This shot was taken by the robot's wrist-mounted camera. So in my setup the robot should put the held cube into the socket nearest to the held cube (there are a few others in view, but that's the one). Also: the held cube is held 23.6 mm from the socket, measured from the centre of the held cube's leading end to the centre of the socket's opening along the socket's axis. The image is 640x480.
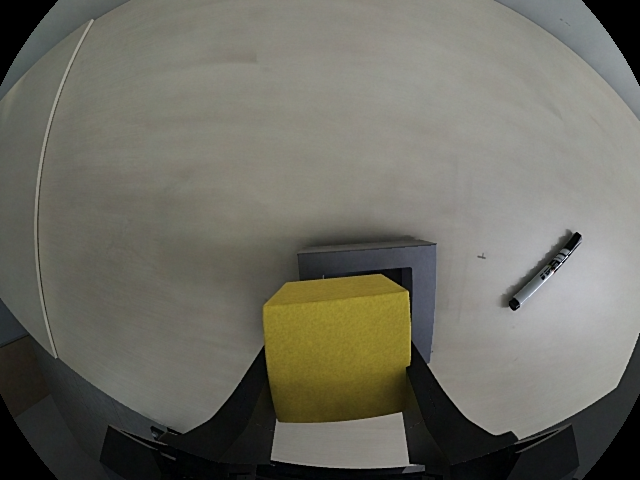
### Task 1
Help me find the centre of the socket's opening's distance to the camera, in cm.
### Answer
18.4 cm
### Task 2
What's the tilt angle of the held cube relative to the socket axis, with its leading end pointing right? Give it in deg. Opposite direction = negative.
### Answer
-1
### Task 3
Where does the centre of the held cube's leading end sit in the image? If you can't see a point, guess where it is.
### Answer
[337, 324]
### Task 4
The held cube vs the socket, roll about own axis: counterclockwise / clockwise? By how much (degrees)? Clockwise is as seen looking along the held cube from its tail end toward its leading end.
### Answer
2 deg counterclockwise
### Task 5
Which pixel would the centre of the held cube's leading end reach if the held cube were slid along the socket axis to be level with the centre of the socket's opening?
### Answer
[336, 311]
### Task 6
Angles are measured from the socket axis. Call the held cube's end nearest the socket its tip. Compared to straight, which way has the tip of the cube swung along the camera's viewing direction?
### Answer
Away from the camera
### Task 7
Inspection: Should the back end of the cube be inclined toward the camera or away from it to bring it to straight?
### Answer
The back end should be inclined 5° away from the camera.
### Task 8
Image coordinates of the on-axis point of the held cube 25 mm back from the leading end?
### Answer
[338, 339]
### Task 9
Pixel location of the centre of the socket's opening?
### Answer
[369, 313]
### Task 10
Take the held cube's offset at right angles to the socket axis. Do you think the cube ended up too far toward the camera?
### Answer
Yes
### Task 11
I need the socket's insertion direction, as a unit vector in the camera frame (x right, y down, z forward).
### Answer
[0.04, -0.09, 1.00]
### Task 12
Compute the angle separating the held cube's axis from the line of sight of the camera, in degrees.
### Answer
19
